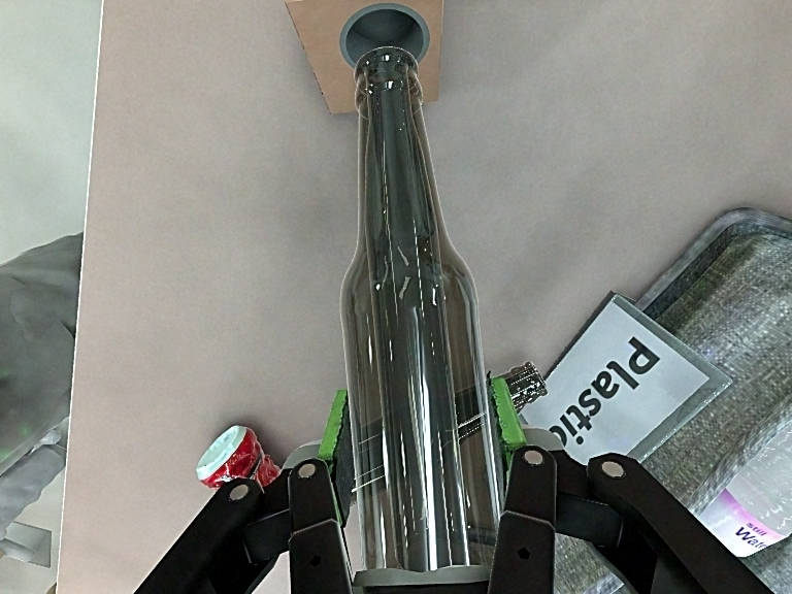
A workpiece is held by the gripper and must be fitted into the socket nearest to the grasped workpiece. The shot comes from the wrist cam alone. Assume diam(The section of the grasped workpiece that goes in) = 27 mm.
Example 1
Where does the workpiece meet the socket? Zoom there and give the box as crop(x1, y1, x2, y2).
crop(200, 0, 570, 370)
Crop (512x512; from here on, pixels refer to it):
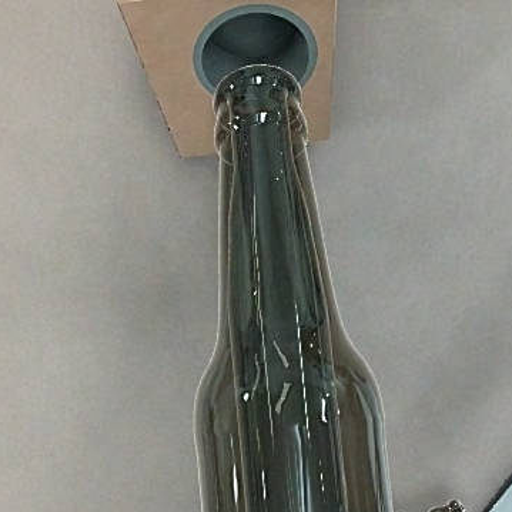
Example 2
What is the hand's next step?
Swing the workpiece's rear end 5° toward the viewer, pivoting on its leading end. Shift the workpiece 6.6 mm toward the viewer. Then slide it straight in.
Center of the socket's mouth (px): (255, 61)
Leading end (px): (256, 93)
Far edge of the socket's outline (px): (258, 101)
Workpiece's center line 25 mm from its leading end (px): (264, 177)
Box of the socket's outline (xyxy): [201, 12, 309, 101]
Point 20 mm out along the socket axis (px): (261, 127)
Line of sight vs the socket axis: 47°
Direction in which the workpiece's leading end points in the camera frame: [-0.09, -0.99, 0.06]
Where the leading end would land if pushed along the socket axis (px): (255, 80)
